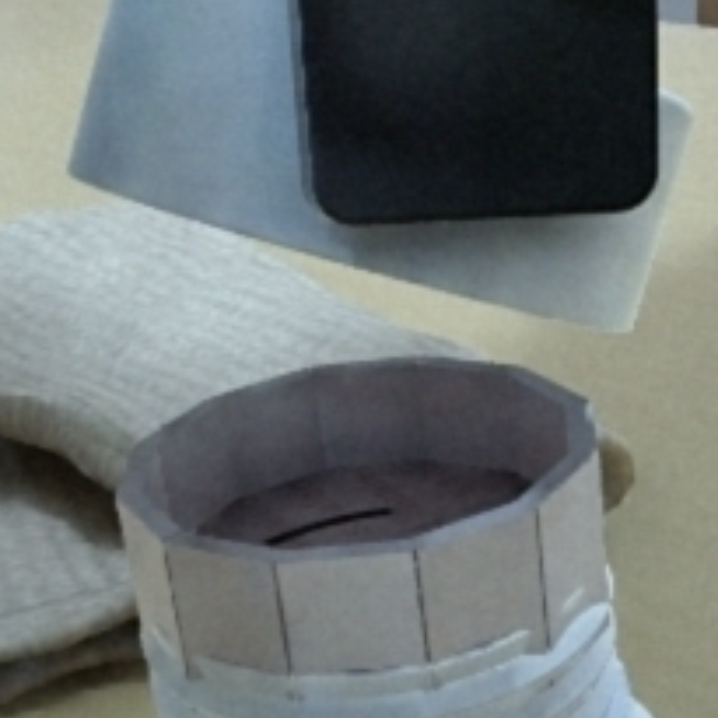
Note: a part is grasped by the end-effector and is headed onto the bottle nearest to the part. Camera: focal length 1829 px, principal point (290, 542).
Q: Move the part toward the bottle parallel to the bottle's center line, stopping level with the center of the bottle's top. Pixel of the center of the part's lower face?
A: (372, 432)
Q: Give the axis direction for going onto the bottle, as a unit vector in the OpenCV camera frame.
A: [0.14, 0.88, 0.45]
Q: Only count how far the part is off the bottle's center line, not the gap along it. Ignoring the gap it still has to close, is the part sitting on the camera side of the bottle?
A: No
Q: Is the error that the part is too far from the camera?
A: Yes
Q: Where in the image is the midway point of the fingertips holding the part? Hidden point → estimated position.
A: (420, 219)
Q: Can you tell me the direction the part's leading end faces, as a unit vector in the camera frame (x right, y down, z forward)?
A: [-0.27, 0.94, 0.20]
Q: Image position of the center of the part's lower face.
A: (348, 253)
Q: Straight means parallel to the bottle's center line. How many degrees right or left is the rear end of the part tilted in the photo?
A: 23° right.
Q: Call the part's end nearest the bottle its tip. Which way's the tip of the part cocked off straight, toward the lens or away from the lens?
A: Toward
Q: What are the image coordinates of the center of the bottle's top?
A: (355, 446)
